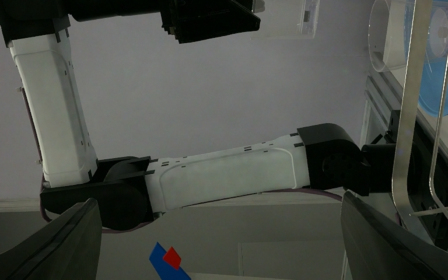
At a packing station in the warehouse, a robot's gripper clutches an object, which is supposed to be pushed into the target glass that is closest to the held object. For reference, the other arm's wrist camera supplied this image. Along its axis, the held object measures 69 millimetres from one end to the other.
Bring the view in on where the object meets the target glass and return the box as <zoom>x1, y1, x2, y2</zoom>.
<zoom>238, 0, 448, 210</zoom>
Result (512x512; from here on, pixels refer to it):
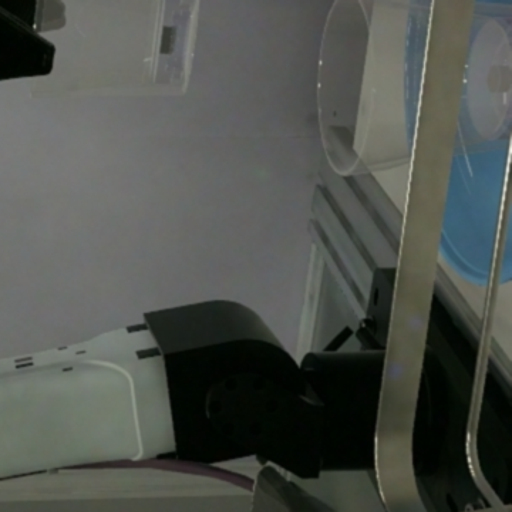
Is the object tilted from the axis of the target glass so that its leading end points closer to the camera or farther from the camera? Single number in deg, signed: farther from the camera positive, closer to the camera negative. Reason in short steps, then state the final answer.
If it were straight, the object would be seen about 80° from end-on
It's seen about 87° from end-on
Its tail end leans 87 - 80 = 7° farther from the camera, so its leading end points closer to the camera
=> -7
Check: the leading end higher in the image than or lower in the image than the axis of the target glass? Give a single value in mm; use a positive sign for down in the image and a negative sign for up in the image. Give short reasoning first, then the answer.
Leading end at (192, 42), target glass at (343, 83)
Gap along the axis ≈ 68.0 mm
Pushed straight in, it lands at (345, 37)
Its miss has a component of 46.3 px up in the image
Scale that way ≈ 2.3 px/mm
Offset = 46.3 / 2.3 = 20.1 mm
=> -20.1
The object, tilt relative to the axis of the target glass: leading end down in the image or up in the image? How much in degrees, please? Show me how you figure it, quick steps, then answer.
Leading end at (192, 42)
50 mm back along its center line: (79, 31)
If it were straight, that would be at (79, 46)
The difference has a component of 14.7 px up in the image
At about 2.31 px/mm, that's 14.7 / 2.31 = 6.4 mm
Its tail end leans asin(6.4 / 50) = 7° that way, so its leading end points down in the image
=> down, 7 degrees
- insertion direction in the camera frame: [1.00, -0.03, 0.00]
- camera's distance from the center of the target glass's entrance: 60.5 cm
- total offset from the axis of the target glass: 20.1 mm
